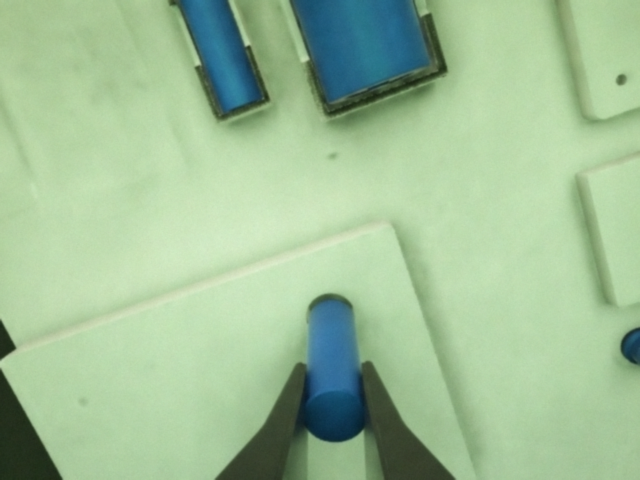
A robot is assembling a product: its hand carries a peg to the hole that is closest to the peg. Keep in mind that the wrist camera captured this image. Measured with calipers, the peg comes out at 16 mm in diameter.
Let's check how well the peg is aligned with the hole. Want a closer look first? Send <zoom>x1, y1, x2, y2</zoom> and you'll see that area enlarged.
<zoom>260, 280, 420, 440</zoom>
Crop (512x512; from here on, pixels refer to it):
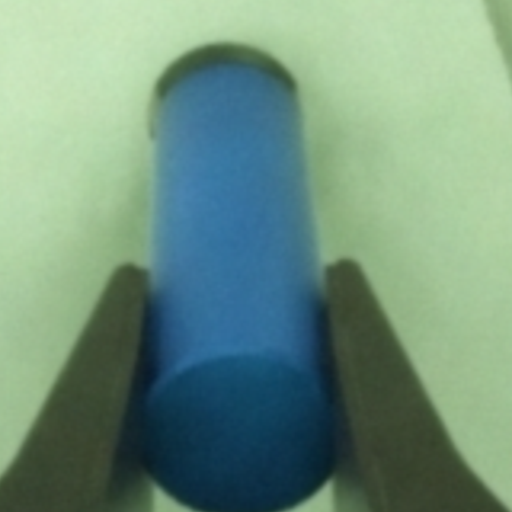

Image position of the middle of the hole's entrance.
[226, 117]

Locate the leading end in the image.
[229, 126]

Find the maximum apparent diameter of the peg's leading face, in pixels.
149 px

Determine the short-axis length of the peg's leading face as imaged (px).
133 px

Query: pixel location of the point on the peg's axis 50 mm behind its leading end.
[241, 438]

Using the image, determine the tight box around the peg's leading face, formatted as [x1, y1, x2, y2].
[155, 59, 303, 192]

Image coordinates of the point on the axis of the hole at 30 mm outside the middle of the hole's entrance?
[226, 248]

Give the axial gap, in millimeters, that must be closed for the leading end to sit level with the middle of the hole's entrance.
1.9 mm

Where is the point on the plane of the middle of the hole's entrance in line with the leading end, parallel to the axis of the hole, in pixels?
[229, 119]

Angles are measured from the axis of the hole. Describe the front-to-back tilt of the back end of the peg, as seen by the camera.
Leaning away from the camera

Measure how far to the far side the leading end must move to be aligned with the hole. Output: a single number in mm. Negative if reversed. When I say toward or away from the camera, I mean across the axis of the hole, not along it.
-0.3

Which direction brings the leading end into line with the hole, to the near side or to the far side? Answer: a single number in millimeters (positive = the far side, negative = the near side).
-0.3
